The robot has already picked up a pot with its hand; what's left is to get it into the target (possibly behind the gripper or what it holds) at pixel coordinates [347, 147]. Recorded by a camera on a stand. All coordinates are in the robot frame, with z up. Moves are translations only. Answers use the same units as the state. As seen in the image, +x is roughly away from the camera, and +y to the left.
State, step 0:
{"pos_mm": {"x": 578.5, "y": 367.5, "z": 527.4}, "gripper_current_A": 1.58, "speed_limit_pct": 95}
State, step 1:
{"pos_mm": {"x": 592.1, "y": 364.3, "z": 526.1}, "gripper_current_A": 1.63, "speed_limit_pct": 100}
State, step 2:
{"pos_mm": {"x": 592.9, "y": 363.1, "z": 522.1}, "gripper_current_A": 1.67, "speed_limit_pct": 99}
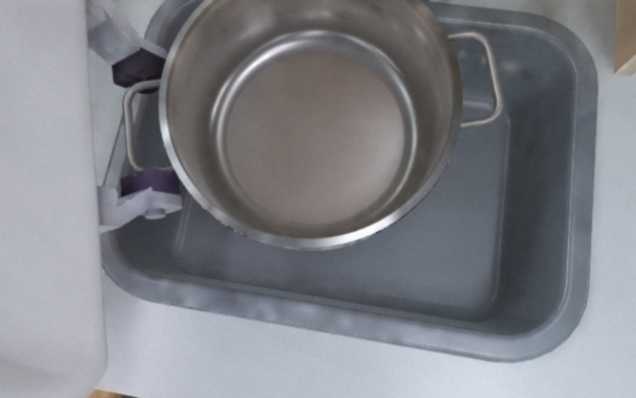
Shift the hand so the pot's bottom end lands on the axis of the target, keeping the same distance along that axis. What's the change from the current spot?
{"x": -4.8, "y": -16.6, "z": 0.0}
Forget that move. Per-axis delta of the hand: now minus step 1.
{"x": 0.8, "y": -1.2, "z": -4.0}
